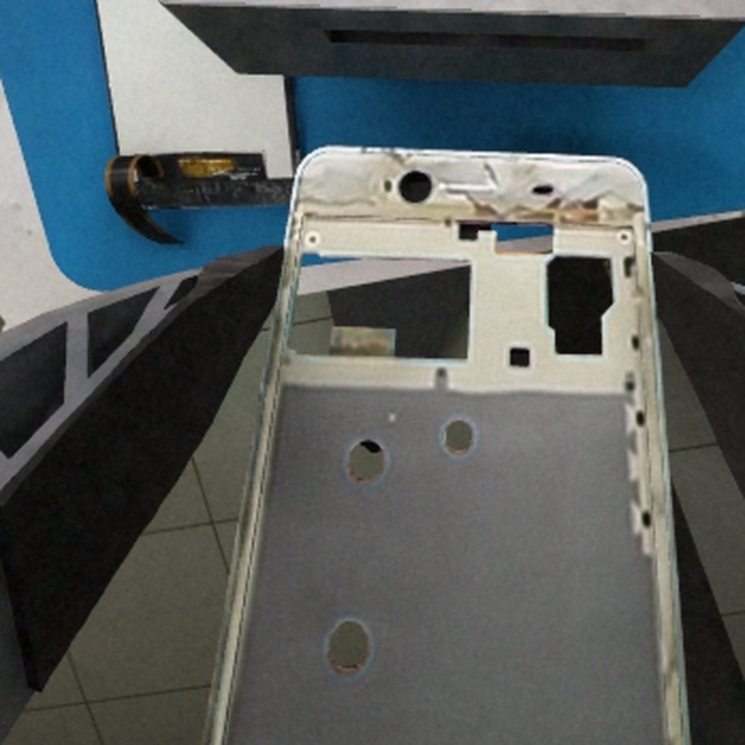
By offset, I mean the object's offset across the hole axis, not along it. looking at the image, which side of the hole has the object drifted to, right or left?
left
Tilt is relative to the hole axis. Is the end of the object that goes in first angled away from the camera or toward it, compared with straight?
away
